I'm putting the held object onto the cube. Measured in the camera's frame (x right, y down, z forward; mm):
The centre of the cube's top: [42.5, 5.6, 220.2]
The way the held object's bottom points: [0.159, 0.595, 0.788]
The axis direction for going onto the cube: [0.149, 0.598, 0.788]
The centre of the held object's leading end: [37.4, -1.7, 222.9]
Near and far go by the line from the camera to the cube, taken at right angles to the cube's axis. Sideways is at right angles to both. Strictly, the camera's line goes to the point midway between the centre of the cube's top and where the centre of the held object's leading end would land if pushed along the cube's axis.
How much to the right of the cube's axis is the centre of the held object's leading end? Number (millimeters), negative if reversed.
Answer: -5

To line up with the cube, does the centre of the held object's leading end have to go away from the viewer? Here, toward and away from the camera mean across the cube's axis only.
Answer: no

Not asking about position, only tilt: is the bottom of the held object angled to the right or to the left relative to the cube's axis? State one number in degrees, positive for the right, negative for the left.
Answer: 1
